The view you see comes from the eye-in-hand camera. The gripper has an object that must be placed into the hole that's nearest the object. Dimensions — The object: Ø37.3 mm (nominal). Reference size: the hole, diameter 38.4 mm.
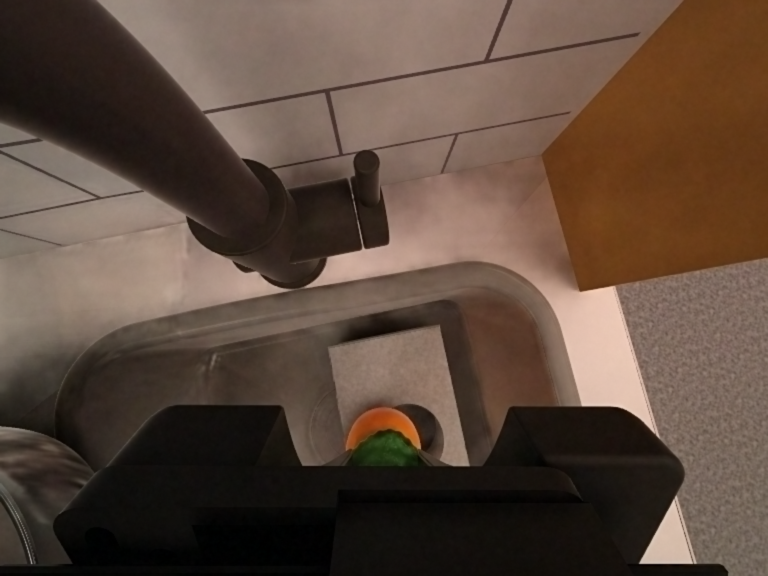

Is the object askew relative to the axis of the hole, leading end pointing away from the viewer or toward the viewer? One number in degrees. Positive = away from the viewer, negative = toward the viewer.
3
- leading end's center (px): (383, 442)
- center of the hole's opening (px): (408, 440)
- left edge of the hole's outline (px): (372, 446)
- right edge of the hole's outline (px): (443, 435)
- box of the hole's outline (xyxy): [372, 403, 443, 478]
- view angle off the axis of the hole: 19°
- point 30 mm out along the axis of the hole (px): (414, 463)
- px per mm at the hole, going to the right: 1.9
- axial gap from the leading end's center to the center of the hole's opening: 1 mm
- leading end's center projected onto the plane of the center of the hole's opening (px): (383, 441)
